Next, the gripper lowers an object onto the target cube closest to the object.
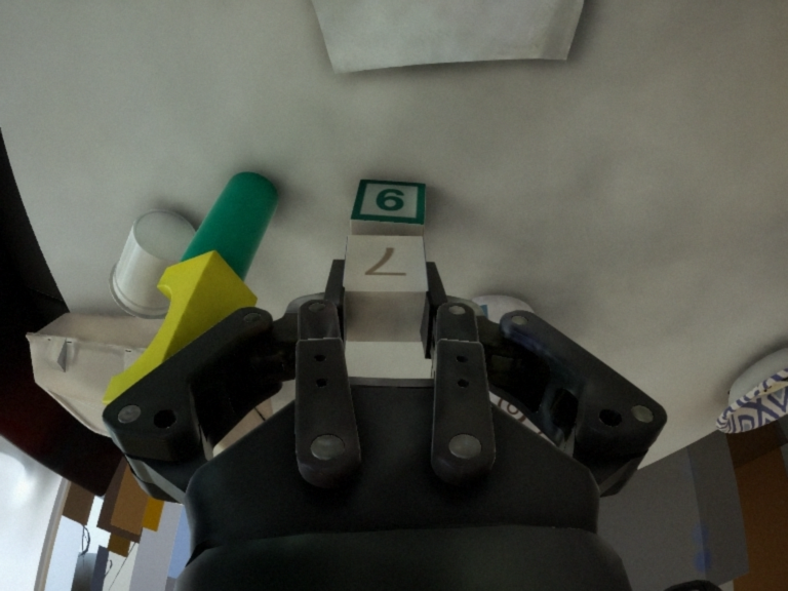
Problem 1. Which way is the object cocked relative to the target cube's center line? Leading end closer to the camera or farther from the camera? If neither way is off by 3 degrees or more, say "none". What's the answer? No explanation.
none

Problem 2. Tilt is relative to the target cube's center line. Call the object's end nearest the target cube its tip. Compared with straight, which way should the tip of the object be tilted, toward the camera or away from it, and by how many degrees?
Toward the camera, 2°

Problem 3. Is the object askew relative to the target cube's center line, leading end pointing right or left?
left

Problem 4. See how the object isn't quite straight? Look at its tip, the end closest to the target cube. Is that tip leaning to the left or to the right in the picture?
Left

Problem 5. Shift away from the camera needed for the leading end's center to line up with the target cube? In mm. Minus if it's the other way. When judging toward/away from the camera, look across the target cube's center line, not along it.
-2

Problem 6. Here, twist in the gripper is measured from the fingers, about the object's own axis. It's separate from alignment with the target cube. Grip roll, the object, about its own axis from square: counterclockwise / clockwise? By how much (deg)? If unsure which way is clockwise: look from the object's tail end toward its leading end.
1 degree counterclockwise
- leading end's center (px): [384, 262]
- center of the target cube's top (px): [386, 249]
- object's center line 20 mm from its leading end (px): [384, 298]
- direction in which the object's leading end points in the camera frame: [-0.02, -0.74, 0.67]
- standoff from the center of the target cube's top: 6 mm
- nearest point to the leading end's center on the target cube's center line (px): [385, 258]
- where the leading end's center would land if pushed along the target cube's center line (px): [385, 253]
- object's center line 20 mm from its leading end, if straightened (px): [379, 299]
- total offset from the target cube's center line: 2 mm
